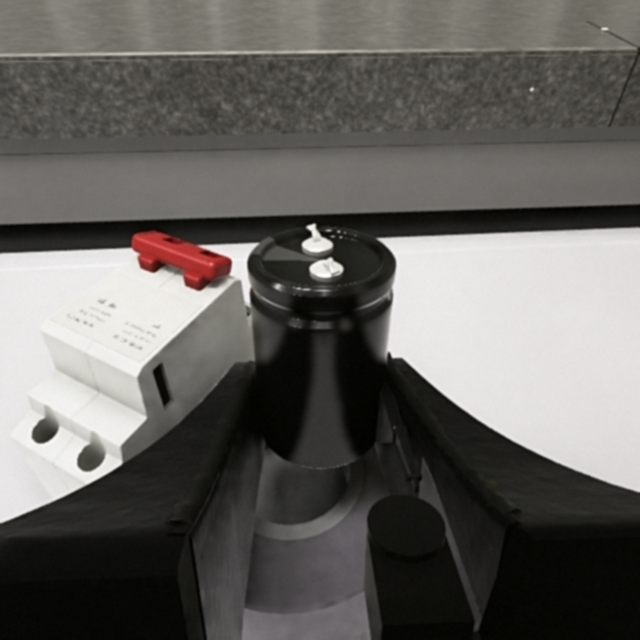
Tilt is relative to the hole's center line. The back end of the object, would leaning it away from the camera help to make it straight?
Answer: No
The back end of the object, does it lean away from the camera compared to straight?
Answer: Yes
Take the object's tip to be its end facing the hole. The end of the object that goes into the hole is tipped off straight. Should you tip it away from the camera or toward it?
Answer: away
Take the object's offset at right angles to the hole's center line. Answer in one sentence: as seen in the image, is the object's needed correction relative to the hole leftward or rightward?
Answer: Its needed correction is leftward.
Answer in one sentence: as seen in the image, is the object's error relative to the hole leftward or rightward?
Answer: Its error is rightward.
